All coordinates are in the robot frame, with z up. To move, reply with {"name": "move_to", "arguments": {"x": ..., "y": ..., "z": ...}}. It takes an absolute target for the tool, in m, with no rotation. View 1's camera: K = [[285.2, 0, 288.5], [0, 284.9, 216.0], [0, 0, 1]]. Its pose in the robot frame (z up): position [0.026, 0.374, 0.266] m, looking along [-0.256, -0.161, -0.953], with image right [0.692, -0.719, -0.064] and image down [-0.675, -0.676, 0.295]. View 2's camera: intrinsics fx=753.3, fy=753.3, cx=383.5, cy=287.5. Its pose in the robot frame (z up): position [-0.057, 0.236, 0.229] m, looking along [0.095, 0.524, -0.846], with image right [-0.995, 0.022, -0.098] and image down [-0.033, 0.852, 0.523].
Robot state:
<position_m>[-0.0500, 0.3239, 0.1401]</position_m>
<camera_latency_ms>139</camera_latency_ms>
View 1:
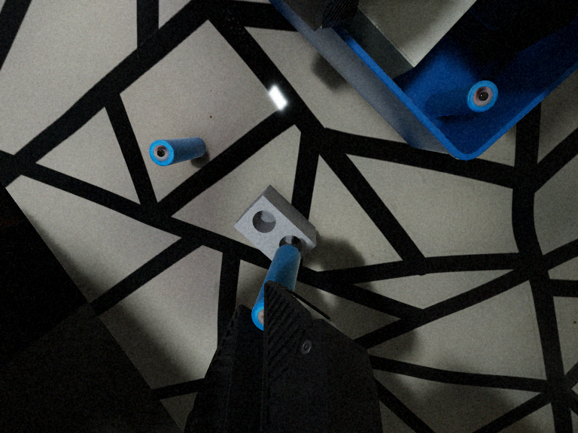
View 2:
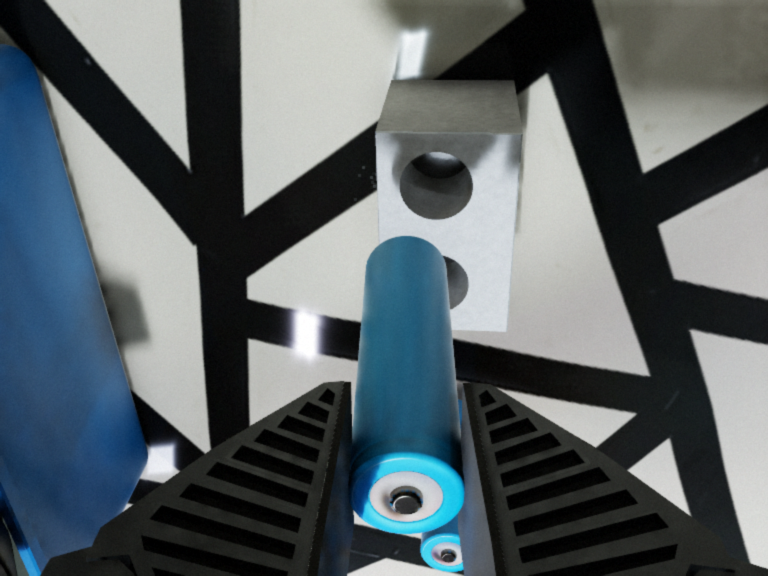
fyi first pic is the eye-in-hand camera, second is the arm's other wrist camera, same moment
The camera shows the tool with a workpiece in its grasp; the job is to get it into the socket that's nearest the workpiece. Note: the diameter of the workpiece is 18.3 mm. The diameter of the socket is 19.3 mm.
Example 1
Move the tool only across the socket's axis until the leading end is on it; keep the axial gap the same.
{"name": "move_to", "arguments": {"x": -0.0554, "y": 0.3190, "z": 0.1401}}
